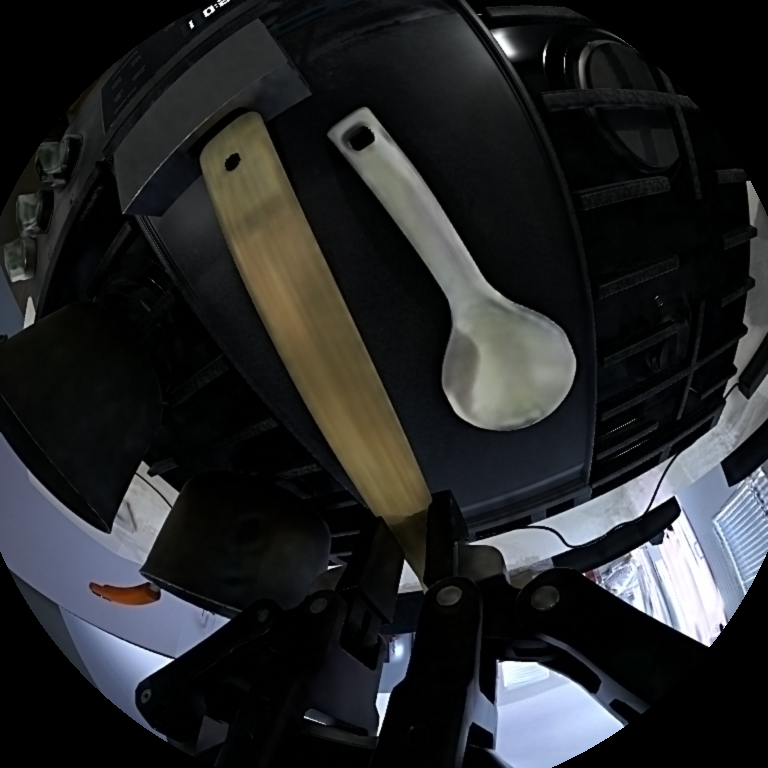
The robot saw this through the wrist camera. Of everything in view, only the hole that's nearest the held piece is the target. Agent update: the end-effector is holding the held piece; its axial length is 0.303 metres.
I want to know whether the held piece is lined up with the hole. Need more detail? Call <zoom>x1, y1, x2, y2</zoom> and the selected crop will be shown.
<zoom>120, 40, 440, 360</zoom>
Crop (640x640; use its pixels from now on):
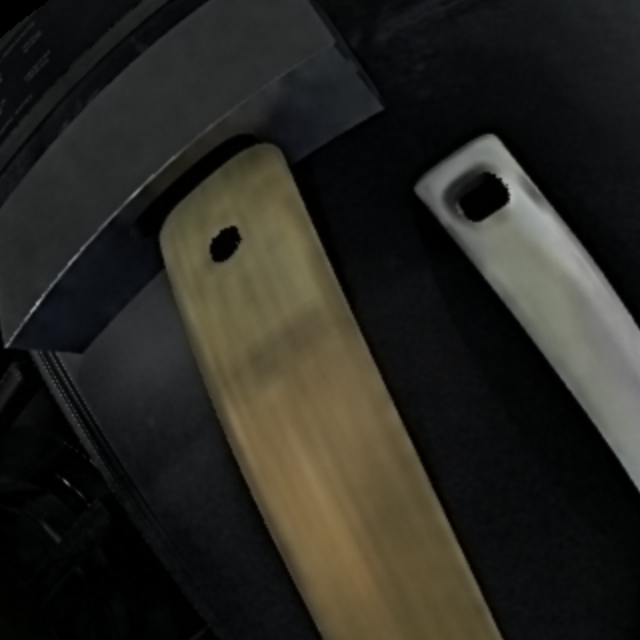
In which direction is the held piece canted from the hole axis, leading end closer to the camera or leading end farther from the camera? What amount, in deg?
farther, 4.0°
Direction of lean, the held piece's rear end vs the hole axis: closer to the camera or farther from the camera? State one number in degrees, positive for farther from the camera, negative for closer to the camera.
-4.0
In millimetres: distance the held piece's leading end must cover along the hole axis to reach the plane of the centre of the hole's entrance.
2 mm
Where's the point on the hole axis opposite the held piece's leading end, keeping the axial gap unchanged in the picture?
[193, 194]
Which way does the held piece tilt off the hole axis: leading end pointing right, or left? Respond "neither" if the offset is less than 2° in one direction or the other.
neither
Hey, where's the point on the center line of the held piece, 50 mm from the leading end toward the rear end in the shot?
[302, 403]
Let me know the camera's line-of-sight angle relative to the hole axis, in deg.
45.3°
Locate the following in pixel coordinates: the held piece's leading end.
[212, 186]
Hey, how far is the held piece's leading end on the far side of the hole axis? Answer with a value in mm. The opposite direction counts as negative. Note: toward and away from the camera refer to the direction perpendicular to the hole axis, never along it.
0
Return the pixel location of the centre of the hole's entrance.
[190, 186]
